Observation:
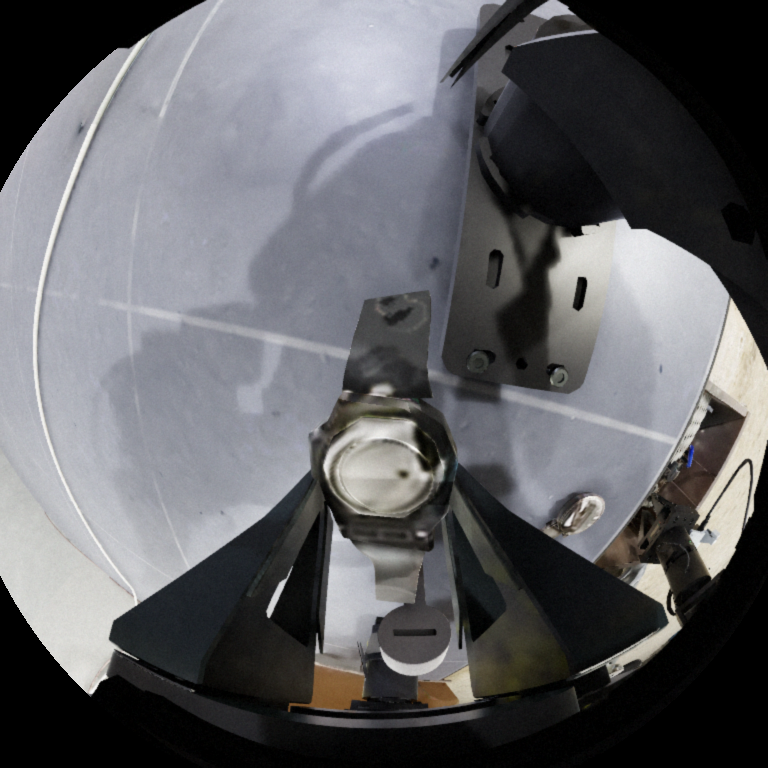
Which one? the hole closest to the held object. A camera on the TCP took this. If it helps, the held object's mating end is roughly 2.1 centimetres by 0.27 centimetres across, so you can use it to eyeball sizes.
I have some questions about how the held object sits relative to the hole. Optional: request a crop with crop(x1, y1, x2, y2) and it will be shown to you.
crop(300, 490, 470, 660)
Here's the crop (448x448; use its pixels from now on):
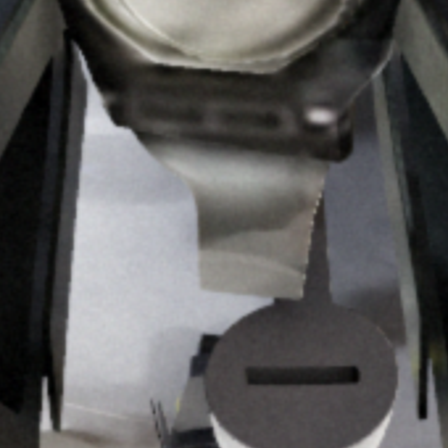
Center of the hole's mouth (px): (302,376)
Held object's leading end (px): (251,292)
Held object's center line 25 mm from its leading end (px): (247,233)
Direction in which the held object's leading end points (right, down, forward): [0.05, 0.93, 0.35]
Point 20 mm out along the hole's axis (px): (304,339)
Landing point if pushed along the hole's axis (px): (252,307)

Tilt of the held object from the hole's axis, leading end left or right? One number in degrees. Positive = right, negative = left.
0

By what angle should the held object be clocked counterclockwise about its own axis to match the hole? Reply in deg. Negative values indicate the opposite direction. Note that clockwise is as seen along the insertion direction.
4

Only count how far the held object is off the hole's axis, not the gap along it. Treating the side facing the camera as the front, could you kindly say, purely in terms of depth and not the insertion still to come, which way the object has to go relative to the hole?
Toward the front
